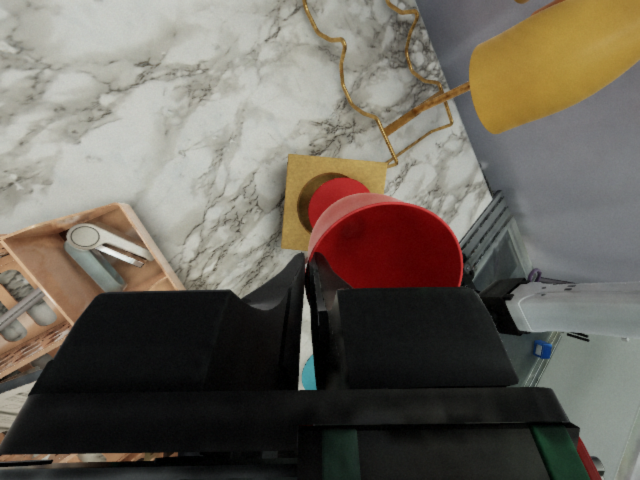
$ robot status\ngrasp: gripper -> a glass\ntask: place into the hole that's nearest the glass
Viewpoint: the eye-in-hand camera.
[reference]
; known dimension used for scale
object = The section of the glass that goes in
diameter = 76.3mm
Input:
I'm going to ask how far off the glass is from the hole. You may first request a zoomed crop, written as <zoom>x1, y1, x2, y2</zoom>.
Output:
<zoom>200, 50, 440, 290</zoom>
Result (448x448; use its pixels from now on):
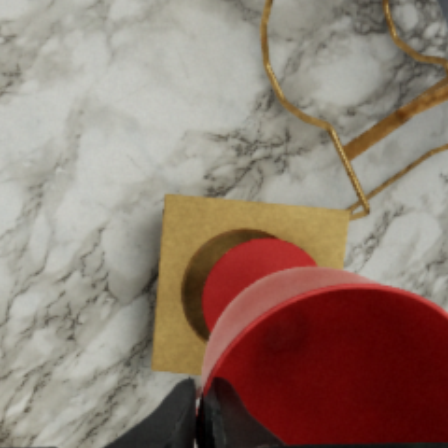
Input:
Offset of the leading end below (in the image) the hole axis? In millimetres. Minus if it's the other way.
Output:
5.1
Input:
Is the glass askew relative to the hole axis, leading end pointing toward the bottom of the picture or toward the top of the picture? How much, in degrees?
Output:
13° up
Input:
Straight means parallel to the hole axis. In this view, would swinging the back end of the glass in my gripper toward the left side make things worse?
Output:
No
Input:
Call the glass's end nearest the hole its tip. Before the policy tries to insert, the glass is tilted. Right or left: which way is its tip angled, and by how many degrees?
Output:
Left, 5 degrees
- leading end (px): [264, 302]
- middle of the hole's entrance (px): [244, 293]
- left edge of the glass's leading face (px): [201, 303]
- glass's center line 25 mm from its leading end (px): [270, 311]
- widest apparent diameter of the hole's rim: 129 px
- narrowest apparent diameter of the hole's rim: 127 px
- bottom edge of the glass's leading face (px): [262, 360]
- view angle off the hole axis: 1°
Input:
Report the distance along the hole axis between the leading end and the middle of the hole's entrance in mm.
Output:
Can't tell exactly from nearly end-on: probably 0 to 16 mm. A look from the side would settle it.
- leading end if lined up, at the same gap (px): [244, 293]
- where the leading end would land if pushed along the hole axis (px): [263, 302]
